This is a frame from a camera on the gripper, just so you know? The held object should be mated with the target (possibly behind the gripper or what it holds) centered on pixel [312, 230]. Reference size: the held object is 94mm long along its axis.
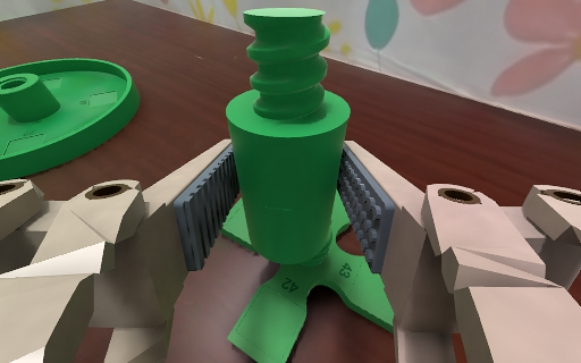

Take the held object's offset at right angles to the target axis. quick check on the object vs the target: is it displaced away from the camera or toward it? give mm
toward the camera, 6.4 mm
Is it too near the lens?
Yes
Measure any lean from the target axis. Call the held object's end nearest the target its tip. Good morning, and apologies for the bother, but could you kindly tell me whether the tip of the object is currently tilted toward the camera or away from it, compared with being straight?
Toward
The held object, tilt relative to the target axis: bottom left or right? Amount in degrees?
Right, 2.1°
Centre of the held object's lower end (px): x=288, y=227
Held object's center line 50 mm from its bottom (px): x=288, y=148
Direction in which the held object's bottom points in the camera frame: [0.00, 0.75, 0.66]
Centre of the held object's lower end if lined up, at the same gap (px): x=314, y=220
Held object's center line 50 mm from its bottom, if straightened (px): x=290, y=160
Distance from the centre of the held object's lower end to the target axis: 14.9 mm
